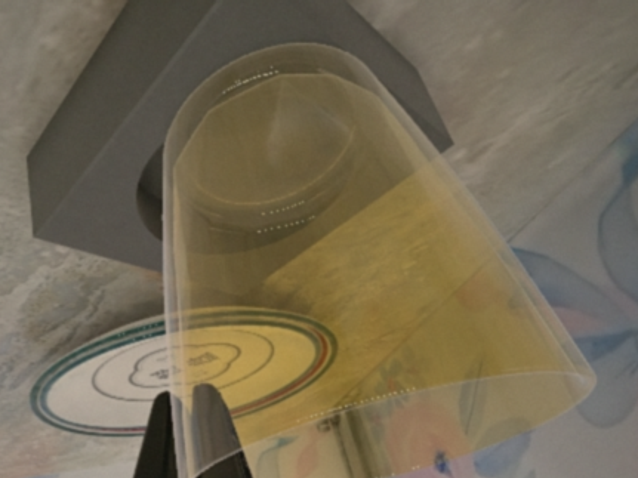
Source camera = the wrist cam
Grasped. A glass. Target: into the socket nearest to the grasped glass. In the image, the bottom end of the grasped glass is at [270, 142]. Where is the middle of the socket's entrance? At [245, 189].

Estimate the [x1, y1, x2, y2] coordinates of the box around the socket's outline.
[136, 96, 354, 254]
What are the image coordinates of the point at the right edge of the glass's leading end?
[378, 101]
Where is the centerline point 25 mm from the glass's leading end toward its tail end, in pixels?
[293, 212]
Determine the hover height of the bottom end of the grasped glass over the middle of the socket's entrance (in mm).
1.3
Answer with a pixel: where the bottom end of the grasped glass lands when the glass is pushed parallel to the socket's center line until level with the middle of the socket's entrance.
[269, 139]
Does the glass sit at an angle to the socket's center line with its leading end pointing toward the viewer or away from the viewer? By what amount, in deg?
1° away
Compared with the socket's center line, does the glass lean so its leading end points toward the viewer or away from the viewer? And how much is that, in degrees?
1° away
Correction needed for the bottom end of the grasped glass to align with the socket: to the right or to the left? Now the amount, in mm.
10.8 mm left
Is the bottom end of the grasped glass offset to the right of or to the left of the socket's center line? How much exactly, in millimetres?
10.8 mm right
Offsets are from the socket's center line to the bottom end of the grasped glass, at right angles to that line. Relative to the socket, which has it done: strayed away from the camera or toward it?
toward
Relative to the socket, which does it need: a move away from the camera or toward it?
away
